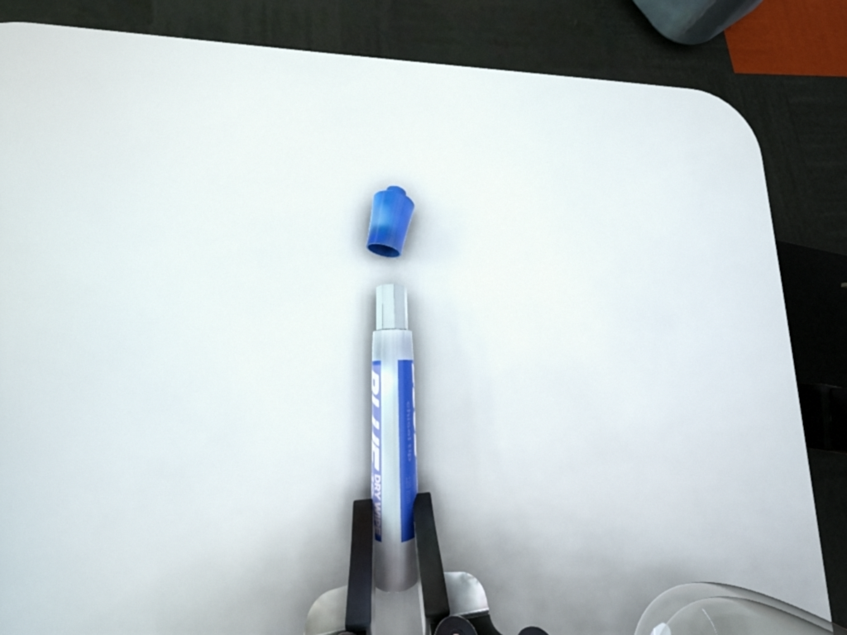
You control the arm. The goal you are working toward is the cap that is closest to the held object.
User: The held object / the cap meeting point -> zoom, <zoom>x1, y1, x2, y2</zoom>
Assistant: <zoom>320, 210, 490, 380</zoom>
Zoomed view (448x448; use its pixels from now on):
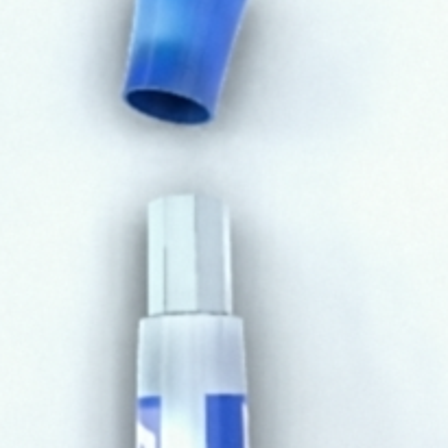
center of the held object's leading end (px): [189, 204]
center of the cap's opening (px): [168, 107]
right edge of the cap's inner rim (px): [210, 116]
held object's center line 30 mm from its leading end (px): [191, 391]
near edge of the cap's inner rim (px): [170, 91]
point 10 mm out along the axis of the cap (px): [156, 163]
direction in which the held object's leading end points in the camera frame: [-0.03, -0.99, 0.16]

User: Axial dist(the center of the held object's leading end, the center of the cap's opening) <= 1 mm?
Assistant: no
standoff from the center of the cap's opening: 16.3 mm
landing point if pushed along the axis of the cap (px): [208, 110]
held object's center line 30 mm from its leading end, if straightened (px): [151, 388]
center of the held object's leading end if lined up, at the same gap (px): [148, 199]

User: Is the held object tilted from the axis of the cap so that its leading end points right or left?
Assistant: left

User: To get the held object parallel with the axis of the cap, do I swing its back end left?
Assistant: yes

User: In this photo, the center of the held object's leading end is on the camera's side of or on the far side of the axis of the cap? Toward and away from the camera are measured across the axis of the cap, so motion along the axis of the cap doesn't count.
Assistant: camera's side

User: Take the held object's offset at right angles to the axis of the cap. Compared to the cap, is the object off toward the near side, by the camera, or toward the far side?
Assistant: Toward the near side, 2.8 mm.
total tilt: 12°
